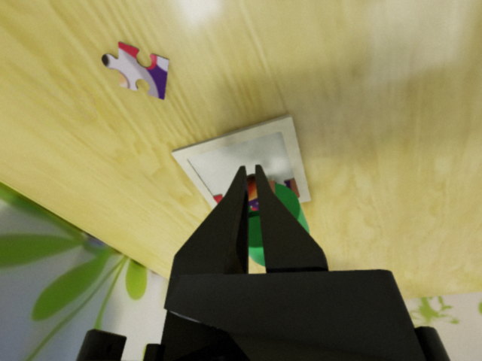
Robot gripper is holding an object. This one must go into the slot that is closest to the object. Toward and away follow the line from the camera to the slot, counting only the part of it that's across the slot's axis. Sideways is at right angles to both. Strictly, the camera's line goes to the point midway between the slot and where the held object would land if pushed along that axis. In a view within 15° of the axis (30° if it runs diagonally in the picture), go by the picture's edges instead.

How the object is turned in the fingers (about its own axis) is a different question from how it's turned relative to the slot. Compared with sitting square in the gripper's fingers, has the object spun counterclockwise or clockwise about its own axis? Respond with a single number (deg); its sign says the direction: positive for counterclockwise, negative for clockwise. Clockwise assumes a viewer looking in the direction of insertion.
+9
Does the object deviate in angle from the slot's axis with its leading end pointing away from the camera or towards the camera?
Away
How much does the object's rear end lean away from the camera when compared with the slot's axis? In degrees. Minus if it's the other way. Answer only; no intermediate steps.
-16
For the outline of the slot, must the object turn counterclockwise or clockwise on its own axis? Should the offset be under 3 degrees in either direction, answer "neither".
Clockwise
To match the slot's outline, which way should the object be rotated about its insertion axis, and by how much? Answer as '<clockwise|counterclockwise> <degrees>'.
clockwise 8
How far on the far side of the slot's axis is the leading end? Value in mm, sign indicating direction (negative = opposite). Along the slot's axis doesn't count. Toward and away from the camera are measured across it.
-4.6
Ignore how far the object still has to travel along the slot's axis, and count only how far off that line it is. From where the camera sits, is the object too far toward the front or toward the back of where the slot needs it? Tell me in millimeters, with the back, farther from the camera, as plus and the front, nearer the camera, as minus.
-4.6 mm
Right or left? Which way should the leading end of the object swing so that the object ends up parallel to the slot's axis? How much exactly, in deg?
Right, 10 degrees
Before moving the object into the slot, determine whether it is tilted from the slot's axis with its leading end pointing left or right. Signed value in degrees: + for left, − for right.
+10
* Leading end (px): [257, 209]
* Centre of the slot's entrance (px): [261, 212]
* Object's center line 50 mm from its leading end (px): [251, 175]
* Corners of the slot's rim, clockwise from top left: [243, 213], [279, 204], [280, 210], [243, 219]
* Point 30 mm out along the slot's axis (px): [248, 191]
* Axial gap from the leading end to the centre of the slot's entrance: 11.6 mm
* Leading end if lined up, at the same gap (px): [256, 204]
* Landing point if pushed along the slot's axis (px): [261, 216]
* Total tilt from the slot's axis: 19 degrees
